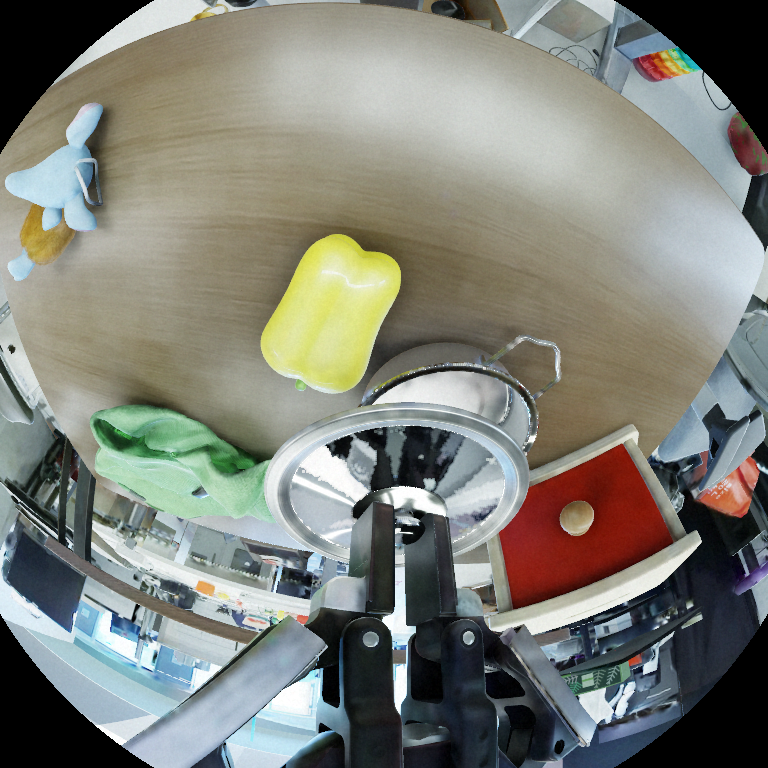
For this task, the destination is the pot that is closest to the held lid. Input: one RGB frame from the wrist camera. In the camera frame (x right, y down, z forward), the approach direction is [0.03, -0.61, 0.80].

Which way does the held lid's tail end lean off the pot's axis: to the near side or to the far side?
Near side
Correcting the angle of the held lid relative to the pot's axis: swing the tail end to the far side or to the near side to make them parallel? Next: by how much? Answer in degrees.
5.1 degrees to the far side
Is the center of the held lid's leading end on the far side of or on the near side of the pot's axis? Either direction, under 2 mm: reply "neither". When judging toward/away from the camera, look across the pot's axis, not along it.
Near side
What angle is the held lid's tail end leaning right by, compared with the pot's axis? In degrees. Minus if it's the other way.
3.4
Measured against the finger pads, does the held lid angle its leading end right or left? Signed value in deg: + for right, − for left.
0.2
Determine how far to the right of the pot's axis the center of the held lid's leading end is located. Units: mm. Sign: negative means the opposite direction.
-22
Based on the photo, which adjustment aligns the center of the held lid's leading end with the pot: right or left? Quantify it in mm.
22 mm right
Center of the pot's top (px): (445, 446)
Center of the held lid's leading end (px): (398, 506)
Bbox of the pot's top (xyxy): [347, 364, 539, 498]
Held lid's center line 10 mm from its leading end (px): (399, 529)
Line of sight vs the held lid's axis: 54.7 degrees
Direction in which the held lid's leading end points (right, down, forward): [-0.02, -0.53, 0.85]
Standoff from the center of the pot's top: 44 mm
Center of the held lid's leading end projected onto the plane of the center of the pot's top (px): (398, 424)
